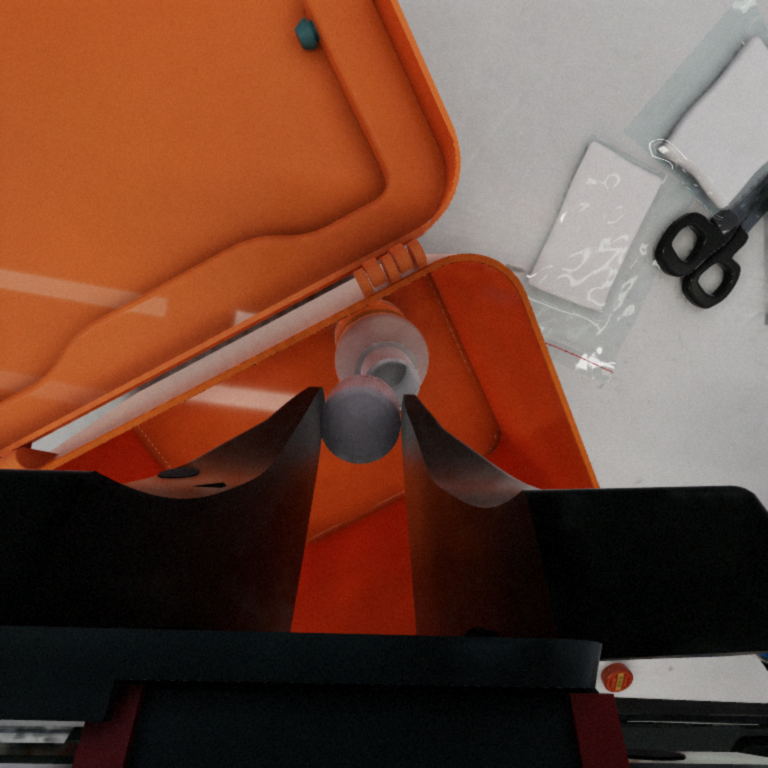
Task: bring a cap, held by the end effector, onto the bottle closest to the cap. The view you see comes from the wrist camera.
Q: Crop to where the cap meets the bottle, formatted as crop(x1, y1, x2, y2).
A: crop(280, 300, 460, 480)
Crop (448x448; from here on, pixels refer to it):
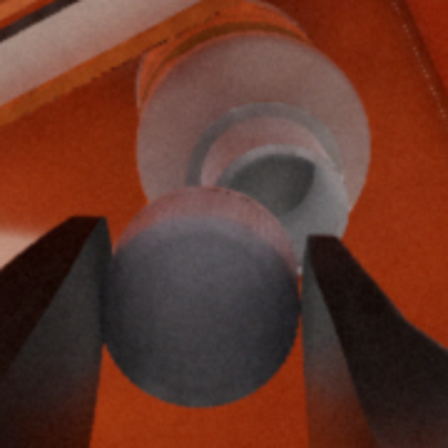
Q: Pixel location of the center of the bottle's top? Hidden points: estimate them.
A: (279, 212)
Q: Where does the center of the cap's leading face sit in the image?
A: (205, 276)
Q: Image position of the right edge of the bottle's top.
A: (348, 193)
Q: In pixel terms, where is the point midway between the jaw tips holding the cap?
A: (201, 210)
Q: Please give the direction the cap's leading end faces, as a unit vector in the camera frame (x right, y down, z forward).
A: [-0.01, -0.19, 0.98]
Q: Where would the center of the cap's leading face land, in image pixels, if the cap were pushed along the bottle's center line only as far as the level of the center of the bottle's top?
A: (201, 252)
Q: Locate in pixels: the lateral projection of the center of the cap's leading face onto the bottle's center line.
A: (287, 234)
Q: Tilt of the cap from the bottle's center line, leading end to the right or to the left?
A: right
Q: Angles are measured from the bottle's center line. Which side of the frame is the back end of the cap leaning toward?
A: Left
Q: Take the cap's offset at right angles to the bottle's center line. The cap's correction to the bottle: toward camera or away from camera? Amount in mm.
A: Toward camera, 3.0 mm.
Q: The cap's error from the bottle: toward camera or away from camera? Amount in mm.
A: Away from camera, 3.0 mm.
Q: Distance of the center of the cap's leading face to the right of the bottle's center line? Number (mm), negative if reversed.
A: -13.7
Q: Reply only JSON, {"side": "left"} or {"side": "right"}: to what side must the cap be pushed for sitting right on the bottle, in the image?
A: {"side": "right"}
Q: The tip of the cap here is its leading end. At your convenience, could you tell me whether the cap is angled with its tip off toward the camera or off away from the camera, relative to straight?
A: Away
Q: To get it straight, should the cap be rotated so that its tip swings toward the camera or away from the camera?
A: Toward the camera
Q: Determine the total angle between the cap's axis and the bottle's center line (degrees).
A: 9°
